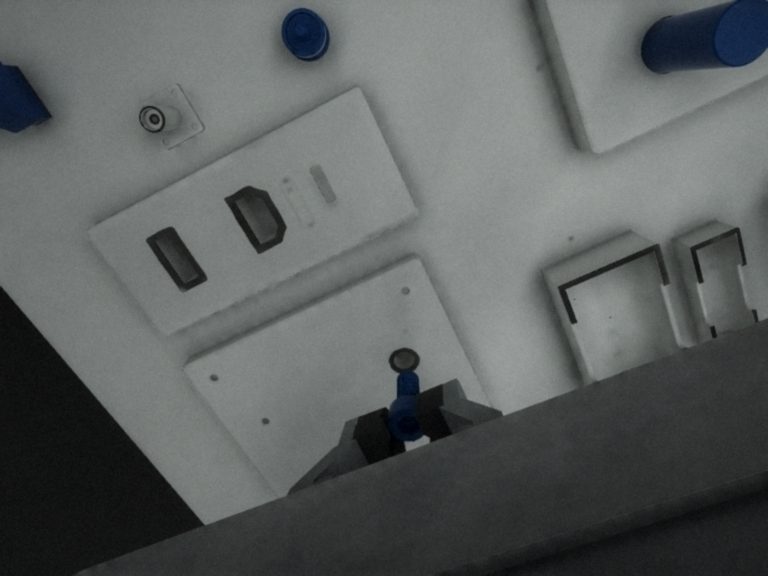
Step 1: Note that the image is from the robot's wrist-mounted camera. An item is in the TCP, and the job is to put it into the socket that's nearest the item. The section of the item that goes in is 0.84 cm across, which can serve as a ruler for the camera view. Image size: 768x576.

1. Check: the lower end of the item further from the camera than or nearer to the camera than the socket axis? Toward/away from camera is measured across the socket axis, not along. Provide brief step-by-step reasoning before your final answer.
Leading end at (407, 379), socket at (404, 361)
Gap along the axis ≈ 22.1 mm
Pushed straight in, it lands at (404, 350)
Its miss has a component of 10.0 px nearer to the camera
Scale that way ≈ 2.07 px/mm
Offset = 10.0 / 2.07 = 4.8 mm
Answer: nearer
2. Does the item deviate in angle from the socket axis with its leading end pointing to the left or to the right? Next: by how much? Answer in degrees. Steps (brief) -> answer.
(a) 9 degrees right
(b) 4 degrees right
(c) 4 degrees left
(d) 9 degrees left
Leading end at (407, 379)
20 mm back along its center line: (407, 410)
If it were straight, that would be at (411, 411)
The difference has a component of 3.7 px to the left
At about 2.95 px/mm, that's 3.7 / 2.95 = 1.3 mm
Its back end leans asin(1.3 / 20) = 4° that way, so its leading end points to the right
Answer: b
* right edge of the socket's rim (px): (414, 359)
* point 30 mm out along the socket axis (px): (409, 402)
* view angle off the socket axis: 31 degrees
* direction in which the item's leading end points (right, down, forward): [0.05, -0.34, 0.94]
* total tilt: 4 degrees
